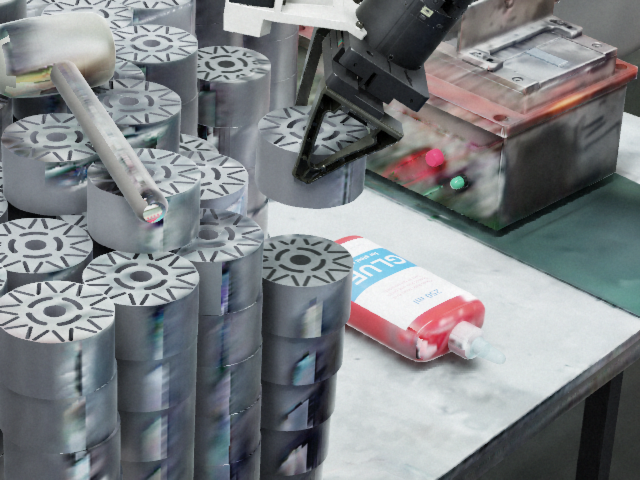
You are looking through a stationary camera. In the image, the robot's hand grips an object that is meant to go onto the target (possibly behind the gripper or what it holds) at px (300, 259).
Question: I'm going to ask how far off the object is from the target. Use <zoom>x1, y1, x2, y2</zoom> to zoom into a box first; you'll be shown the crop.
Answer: <zoom>220, 110, 410, 300</zoom>
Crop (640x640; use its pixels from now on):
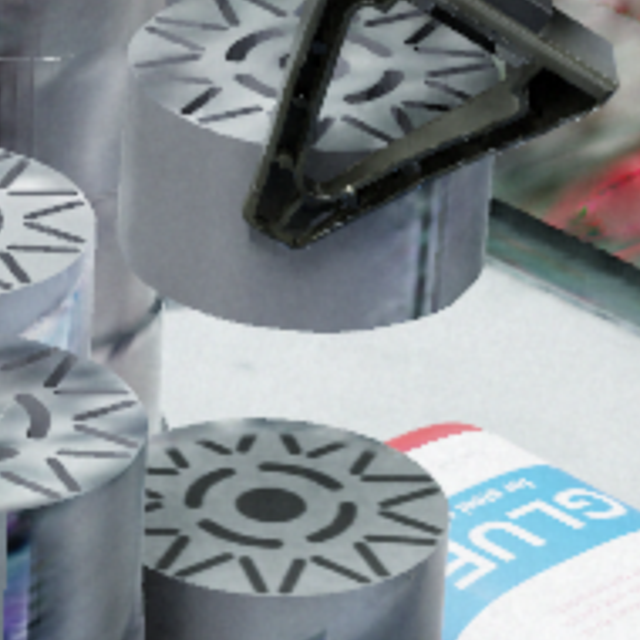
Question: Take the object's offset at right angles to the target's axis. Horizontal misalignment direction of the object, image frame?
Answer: right
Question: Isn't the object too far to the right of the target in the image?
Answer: Yes
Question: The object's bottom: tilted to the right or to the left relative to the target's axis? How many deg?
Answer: 1.2° left
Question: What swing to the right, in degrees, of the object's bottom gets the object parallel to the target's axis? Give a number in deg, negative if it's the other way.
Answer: 1.2
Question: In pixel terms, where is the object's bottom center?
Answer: (300, 245)
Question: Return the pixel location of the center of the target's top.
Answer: (270, 504)
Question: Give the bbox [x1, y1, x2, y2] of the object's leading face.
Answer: [118, 161, 483, 333]
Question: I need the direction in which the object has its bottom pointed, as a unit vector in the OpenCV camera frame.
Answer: [-0.07, 0.87, 0.48]
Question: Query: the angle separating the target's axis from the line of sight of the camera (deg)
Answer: 60.5
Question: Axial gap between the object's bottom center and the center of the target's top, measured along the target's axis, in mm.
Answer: 60.3 mm
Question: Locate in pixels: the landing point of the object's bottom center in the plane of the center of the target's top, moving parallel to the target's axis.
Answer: (287, 504)
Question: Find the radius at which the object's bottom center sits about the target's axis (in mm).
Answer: 3.4
